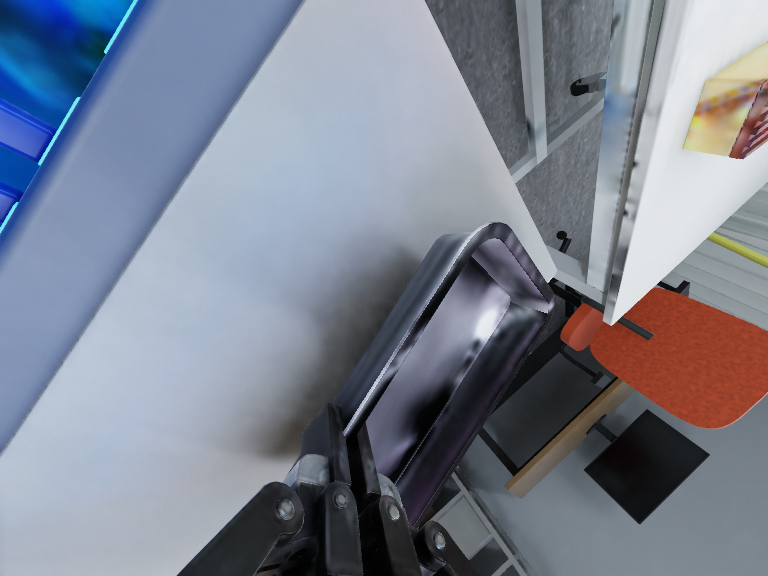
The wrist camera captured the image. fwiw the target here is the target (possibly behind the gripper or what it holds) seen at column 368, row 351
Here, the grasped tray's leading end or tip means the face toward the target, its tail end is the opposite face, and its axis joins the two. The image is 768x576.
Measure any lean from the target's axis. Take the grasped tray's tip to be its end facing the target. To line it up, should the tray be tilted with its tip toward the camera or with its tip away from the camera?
Tilt it 5° with its tip toward the camera.
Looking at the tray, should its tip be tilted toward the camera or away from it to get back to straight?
toward
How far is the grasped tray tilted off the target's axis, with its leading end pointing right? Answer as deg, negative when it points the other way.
-8
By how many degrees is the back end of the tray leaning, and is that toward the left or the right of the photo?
8°, toward the right.
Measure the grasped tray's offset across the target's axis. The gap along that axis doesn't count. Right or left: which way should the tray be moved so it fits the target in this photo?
right
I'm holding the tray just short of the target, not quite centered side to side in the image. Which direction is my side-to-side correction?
Rightward.
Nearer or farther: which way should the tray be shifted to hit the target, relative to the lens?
Nearer
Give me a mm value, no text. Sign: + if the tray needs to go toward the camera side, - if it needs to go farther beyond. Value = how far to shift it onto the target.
13.3
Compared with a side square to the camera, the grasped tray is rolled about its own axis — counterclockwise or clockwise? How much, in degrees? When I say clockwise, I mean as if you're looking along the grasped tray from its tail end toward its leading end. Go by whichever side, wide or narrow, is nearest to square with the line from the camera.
24° counterclockwise
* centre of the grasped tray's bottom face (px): (385,420)
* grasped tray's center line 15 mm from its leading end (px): (401,438)
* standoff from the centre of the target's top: 38.2 mm
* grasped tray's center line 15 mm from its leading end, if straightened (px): (398,442)
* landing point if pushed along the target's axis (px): (356,374)
